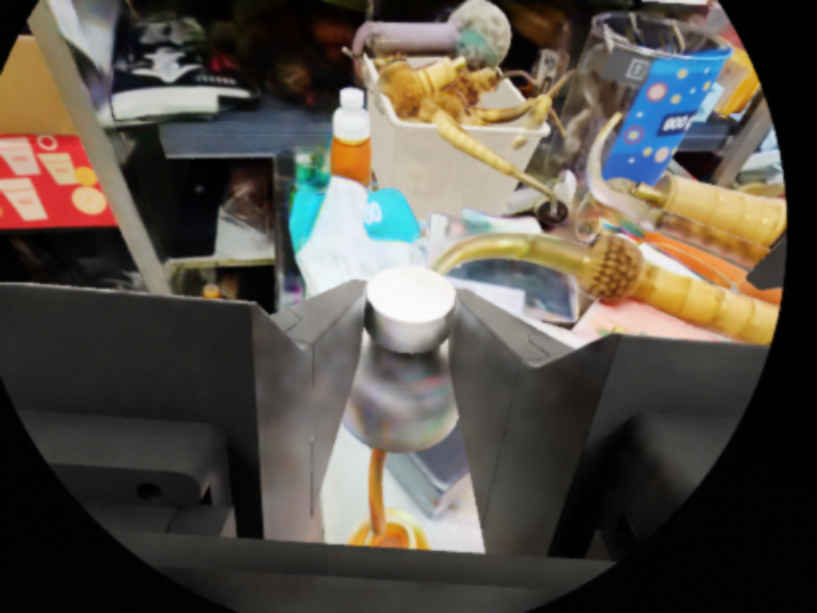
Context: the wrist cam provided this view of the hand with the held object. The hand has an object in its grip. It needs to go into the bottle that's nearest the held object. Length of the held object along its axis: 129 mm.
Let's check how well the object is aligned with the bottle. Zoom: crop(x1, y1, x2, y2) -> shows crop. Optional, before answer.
crop(310, 450, 470, 610)
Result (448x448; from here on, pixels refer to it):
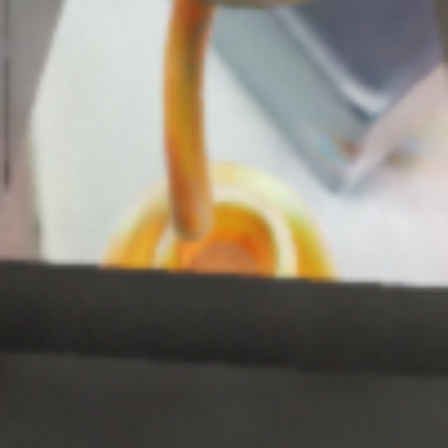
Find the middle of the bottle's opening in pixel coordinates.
(229, 252)
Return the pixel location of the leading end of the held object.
(191, 223)
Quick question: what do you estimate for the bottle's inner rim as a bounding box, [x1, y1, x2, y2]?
[182, 202, 276, 304]
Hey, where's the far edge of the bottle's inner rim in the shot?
(238, 202)
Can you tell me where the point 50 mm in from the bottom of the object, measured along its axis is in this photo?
(211, 42)
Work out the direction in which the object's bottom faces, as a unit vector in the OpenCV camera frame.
[-0.09, 0.77, 0.64]
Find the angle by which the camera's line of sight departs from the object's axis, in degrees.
24 degrees
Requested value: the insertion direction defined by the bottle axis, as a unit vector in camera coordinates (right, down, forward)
[-0.10, 0.68, 0.72]
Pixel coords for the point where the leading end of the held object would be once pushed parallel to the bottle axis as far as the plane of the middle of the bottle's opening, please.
(190, 234)
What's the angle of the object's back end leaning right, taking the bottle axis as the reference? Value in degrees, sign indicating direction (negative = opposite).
-1
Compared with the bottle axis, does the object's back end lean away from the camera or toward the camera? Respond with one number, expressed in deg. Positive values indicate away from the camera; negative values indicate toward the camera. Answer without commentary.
+7
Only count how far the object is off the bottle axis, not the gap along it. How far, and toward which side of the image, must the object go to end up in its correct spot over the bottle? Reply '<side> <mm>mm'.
right 6.5mm
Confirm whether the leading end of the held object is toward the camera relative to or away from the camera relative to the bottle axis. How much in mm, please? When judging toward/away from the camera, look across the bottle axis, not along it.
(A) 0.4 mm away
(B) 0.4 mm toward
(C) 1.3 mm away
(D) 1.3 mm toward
C
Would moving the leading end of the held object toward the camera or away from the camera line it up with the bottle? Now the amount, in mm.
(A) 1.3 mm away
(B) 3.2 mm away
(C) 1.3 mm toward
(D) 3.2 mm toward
C
